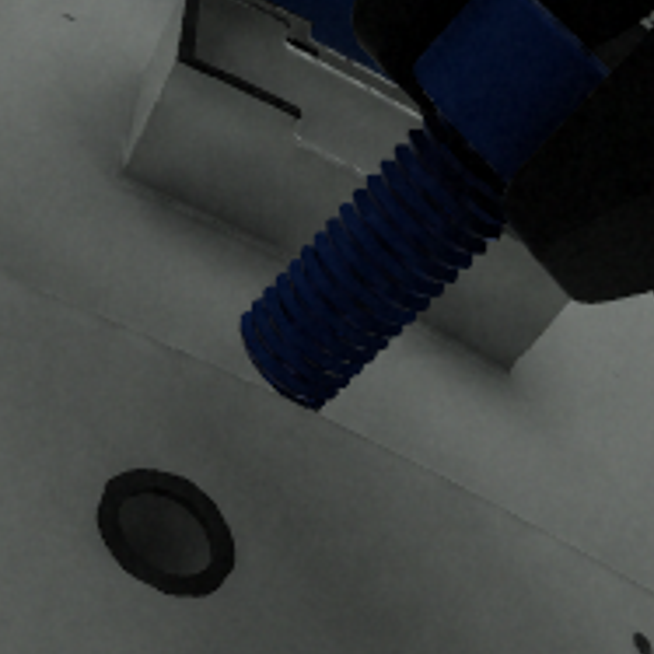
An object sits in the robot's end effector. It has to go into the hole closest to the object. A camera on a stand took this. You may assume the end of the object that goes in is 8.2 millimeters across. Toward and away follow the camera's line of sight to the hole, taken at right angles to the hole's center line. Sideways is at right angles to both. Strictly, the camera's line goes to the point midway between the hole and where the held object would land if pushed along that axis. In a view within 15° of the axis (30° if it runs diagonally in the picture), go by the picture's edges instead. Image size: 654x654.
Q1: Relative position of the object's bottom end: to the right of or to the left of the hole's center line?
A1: left

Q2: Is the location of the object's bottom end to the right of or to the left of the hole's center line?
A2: left

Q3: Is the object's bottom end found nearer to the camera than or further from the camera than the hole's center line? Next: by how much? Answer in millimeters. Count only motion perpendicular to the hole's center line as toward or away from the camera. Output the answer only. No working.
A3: 2 mm nearer

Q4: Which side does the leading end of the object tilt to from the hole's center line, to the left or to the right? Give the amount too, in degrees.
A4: 8° left

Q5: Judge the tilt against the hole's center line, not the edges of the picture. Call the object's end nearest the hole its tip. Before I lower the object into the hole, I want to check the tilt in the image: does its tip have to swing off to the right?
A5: Yes
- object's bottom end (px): (282, 362)
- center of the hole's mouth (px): (168, 530)
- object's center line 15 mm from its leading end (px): (434, 207)
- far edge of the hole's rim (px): (189, 501)
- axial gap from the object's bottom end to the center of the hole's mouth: 21 mm
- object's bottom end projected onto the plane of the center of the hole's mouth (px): (149, 542)
